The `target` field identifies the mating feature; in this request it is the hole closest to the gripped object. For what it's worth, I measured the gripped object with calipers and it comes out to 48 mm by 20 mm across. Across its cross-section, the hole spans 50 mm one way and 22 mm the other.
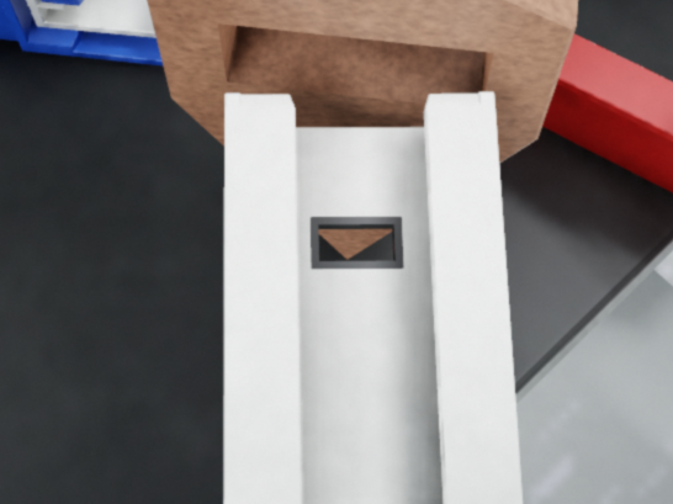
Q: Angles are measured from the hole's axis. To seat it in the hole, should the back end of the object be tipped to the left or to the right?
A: left

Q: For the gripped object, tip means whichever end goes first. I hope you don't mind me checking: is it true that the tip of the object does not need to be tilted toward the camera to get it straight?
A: Yes

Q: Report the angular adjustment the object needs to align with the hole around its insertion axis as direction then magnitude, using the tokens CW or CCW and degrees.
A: CCW 3

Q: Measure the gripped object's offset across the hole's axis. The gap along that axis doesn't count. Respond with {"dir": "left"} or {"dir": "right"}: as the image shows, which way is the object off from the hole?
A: {"dir": "right"}

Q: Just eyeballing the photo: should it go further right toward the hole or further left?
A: It should go further left.
